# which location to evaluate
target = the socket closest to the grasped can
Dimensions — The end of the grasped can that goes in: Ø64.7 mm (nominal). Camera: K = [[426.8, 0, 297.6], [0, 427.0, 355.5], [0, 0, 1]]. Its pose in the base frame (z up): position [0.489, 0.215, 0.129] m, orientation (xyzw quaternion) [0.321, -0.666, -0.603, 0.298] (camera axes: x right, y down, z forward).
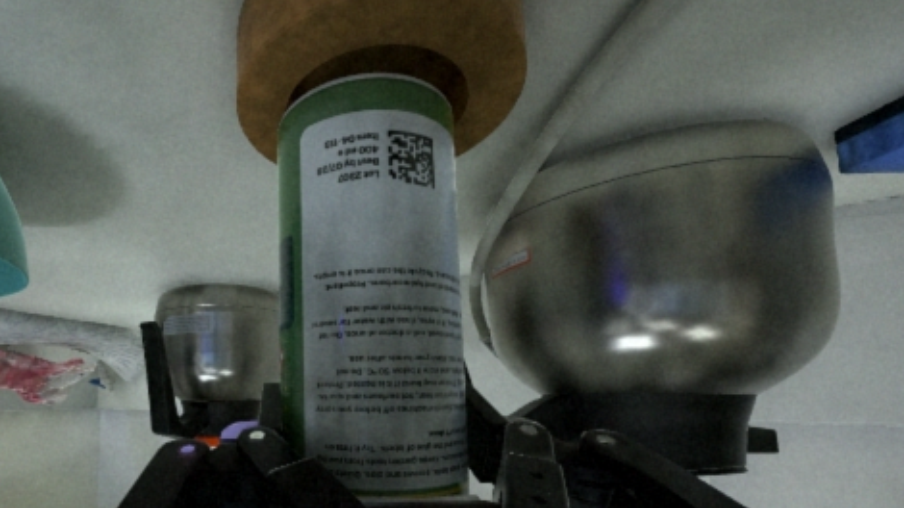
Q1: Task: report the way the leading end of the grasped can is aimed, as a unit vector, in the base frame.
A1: [0.02, -0.01, -1.00]

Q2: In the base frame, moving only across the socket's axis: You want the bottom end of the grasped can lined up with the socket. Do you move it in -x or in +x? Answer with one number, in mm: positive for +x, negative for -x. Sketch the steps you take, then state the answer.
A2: Move right ≈ 4.3 mm, along [-0.47, -0.88, 0.00]
Move away from the camera ≈ -3.2 mm, along [-0.88, 0.47, 0.00]
x: 4.3 × -0.47 + -3.2 × -0.88 = 0.8 mm
Answer: 0.8

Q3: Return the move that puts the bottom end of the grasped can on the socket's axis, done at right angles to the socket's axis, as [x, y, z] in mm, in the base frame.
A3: [0.8, -5.3, 0.0]

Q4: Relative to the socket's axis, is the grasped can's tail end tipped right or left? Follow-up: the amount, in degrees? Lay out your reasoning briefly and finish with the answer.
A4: Leading end at (362,131)
50 mm back along its center line: (365,260)
If it were straight, that would be at (365,259)
The difference has a component of 0.2 px right
At about 2.74 px/mm, that's 0.2 / 2.74 = 0.1 mm
Its tail end leans asin(0.1 / 50) = 0° that way
Answer: 0 degrees

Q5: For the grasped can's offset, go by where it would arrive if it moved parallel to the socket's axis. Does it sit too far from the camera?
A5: Yes.

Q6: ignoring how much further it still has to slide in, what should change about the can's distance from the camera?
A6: make it closer

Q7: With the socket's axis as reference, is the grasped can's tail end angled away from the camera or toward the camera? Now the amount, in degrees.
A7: away, 1 degree

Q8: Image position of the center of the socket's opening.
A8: (373,116)

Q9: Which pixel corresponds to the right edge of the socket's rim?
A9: (466,105)

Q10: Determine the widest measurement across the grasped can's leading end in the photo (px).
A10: 175 px

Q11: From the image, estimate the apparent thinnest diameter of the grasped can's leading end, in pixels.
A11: 102 px

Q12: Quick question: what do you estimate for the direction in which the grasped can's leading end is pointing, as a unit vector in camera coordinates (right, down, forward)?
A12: [-0.01, -1.00, 0.08]

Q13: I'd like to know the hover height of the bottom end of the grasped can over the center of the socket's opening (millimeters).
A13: 3.1 mm

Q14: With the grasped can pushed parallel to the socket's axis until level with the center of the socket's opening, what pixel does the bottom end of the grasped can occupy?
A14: (362,123)

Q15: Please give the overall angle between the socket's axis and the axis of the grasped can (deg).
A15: 1 degree
